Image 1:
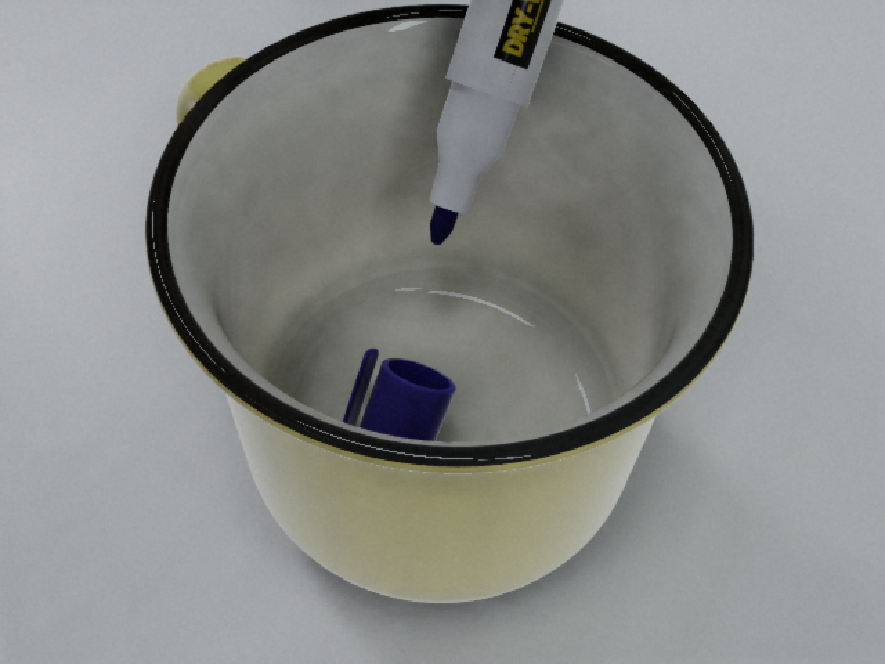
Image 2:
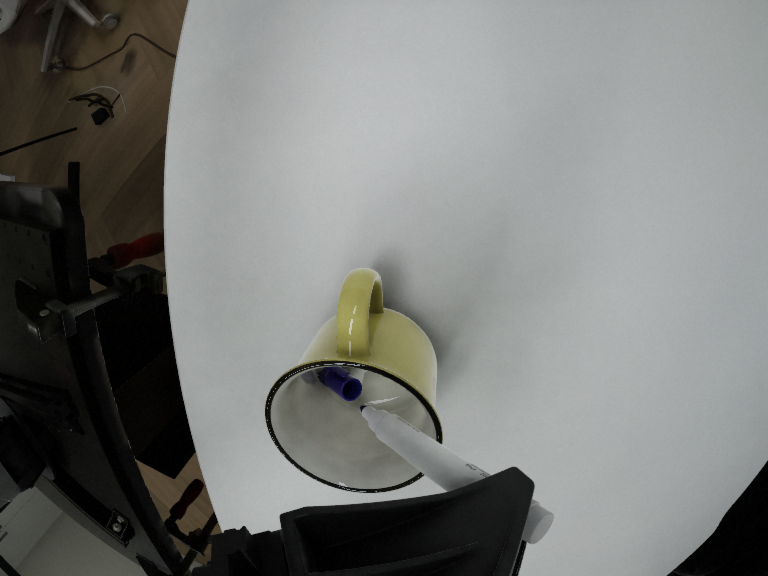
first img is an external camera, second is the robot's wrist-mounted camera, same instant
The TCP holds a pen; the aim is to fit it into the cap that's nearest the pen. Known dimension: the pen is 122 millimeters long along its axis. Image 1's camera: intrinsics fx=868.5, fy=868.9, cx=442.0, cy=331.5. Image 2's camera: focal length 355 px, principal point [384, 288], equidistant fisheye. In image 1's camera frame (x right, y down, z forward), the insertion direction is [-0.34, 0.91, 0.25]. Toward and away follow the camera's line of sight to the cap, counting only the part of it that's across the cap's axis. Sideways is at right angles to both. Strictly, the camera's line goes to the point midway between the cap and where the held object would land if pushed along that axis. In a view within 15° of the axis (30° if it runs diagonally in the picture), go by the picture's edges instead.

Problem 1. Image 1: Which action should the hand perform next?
Move the pen 5.6 mm to the right and 6.4 mm away from the viewer. Then slide it straight in.
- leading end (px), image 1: [435, 245]
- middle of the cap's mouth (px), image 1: [419, 374]
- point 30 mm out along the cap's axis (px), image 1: [471, 233]
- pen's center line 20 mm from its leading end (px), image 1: [470, 139]
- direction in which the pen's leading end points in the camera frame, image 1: [-0.32, 0.91, 0.28]
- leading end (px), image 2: [361, 406]
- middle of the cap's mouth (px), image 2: [351, 389]
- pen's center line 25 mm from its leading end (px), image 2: [384, 424]
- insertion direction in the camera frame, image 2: [-0.55, -0.09, 0.83]
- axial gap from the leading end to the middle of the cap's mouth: 26.5 mm
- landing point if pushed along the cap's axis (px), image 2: [339, 391]
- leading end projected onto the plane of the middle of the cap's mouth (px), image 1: [388, 374]
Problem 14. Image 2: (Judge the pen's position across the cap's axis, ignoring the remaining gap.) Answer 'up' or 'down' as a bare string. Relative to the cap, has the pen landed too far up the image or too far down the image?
down
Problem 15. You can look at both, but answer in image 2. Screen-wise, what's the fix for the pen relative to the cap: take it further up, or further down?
Take it further up on the screen.
